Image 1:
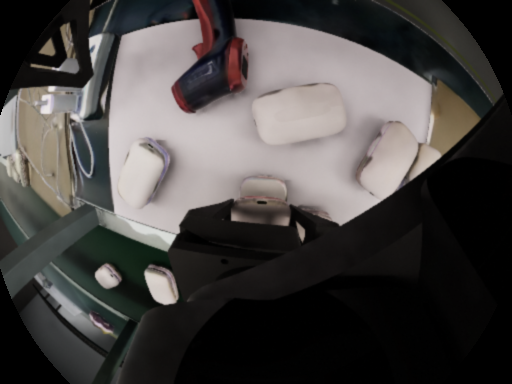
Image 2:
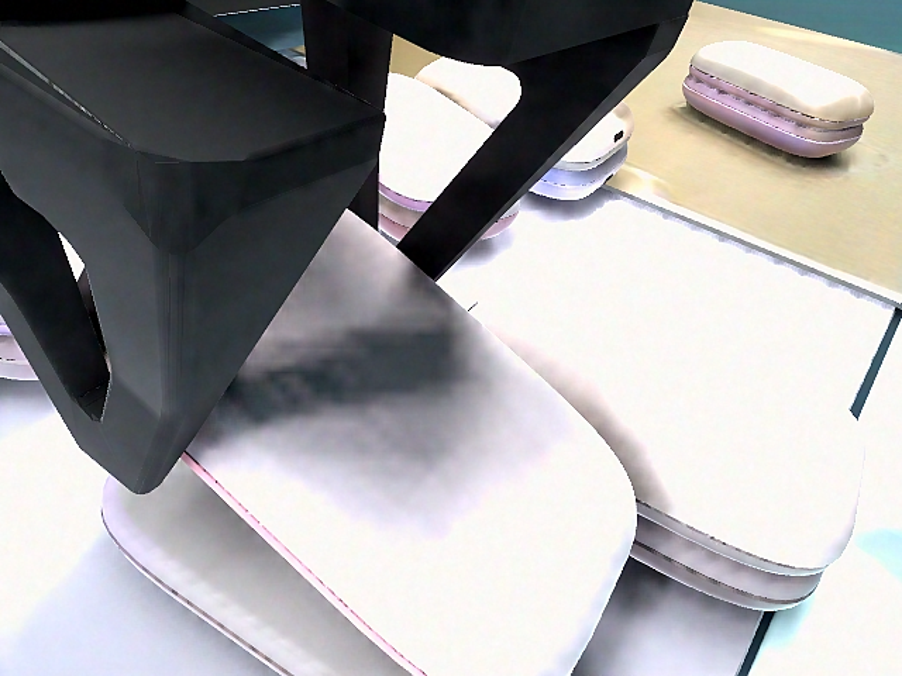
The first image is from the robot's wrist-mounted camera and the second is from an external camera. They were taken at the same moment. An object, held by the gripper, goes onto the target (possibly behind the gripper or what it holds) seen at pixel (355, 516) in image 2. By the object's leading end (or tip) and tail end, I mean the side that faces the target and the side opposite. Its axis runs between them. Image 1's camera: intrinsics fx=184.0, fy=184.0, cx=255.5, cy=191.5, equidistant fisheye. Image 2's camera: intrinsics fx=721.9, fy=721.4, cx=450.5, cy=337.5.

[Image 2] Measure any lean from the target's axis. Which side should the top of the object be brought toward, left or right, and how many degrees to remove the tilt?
Left, 19°
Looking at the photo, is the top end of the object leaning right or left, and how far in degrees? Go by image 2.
Right, 19°
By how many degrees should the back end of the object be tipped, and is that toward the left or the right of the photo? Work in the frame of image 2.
19°, toward the left.
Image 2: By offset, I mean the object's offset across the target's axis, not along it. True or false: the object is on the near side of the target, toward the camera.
True
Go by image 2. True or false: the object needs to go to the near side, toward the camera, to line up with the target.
False
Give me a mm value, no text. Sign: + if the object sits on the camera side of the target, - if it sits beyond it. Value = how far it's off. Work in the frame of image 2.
1.0
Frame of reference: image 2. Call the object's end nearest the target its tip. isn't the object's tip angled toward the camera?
no
